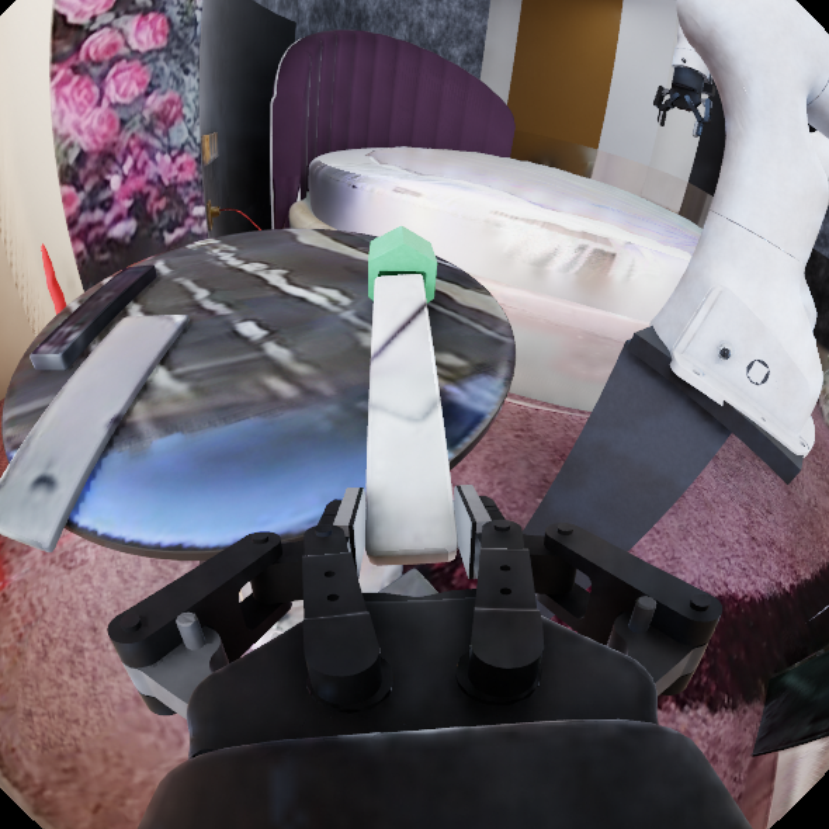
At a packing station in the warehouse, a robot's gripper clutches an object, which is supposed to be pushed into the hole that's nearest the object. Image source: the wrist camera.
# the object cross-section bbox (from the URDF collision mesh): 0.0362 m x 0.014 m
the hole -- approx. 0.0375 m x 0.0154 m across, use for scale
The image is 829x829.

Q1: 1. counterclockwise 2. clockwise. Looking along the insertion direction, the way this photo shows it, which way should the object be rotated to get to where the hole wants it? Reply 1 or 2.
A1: 2

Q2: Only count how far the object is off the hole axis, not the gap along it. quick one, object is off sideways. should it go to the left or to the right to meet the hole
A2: to the right

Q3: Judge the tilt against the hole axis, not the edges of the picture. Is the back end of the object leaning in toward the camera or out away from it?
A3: away

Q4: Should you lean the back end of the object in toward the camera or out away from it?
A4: toward
